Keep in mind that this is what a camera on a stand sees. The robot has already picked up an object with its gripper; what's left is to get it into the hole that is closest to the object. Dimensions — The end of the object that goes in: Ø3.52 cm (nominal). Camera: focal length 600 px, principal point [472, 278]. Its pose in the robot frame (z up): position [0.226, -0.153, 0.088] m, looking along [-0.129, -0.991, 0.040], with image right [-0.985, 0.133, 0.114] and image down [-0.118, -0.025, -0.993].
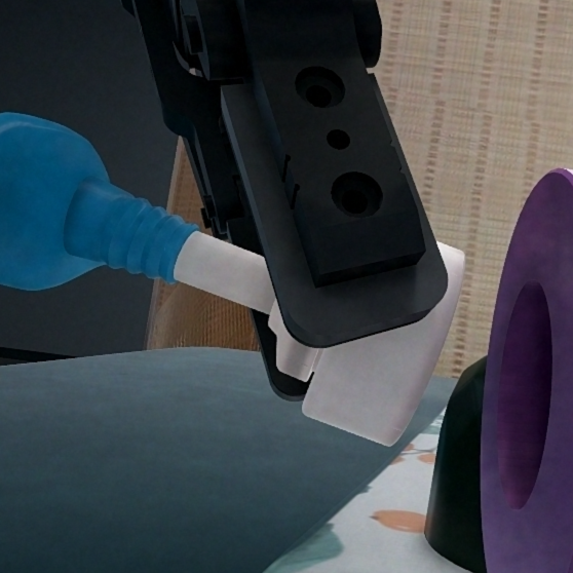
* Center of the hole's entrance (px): [520, 390]
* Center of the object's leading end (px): [426, 346]
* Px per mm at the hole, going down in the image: 6.1
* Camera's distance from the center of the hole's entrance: 10.2 cm
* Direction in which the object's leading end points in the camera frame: [0.91, 0.37, 0.17]
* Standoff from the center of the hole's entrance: 16.0 mm
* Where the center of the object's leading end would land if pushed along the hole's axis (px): [517, 355]
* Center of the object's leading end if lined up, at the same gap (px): [424, 380]

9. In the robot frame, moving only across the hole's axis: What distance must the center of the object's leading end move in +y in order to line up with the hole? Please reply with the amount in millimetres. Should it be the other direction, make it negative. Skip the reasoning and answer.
5.2

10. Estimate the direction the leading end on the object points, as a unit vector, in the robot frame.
[-0.97, -0.06, -0.26]

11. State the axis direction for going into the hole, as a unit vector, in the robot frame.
[-1.00, 0.00, 0.00]

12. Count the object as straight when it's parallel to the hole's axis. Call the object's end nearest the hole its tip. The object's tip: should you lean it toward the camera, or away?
toward

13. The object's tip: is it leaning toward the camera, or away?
away

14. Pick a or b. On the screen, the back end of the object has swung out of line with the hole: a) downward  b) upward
b

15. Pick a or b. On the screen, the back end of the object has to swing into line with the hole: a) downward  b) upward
a

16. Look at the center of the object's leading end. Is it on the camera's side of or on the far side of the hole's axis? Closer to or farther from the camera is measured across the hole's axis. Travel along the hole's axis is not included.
Far side

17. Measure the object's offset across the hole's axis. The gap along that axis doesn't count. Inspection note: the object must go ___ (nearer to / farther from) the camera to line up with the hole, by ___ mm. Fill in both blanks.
Nearer to, 4.6 mm
